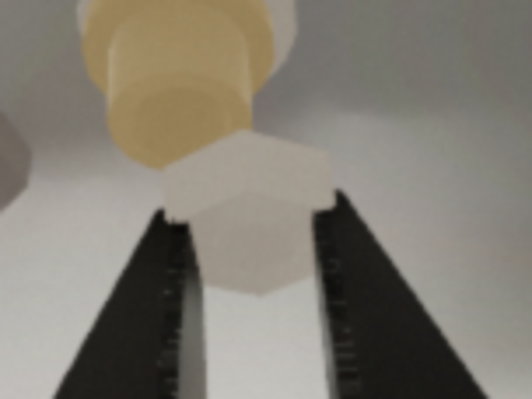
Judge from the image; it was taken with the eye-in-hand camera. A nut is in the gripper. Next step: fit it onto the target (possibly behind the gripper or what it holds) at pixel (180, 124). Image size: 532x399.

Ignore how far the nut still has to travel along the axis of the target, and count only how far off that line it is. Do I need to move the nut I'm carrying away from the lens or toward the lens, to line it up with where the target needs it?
I need to move it toward the lens.
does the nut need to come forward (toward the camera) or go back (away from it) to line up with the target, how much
forward, 3.8 mm
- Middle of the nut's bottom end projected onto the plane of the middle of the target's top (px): (248,159)
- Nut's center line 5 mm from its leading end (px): (254,247)
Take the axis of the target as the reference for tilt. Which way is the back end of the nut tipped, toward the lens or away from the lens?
Away from the lens
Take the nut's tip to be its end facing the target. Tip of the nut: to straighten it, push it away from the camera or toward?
Away
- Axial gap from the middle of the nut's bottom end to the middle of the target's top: 2.7 mm
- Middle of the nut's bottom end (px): (249,188)
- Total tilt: 4°
